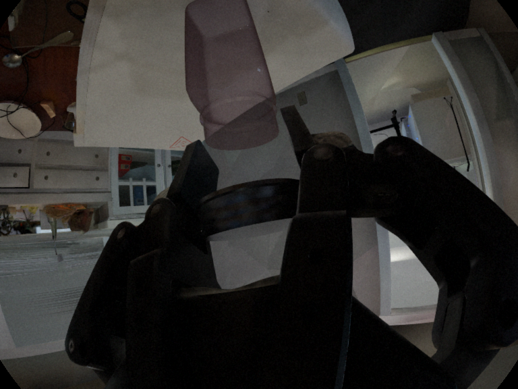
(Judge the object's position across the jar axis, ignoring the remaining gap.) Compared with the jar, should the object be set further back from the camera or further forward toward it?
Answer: Further back
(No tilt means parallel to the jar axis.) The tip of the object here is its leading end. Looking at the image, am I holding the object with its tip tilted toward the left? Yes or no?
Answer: Yes
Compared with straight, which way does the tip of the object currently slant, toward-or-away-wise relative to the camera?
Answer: Away from the camera
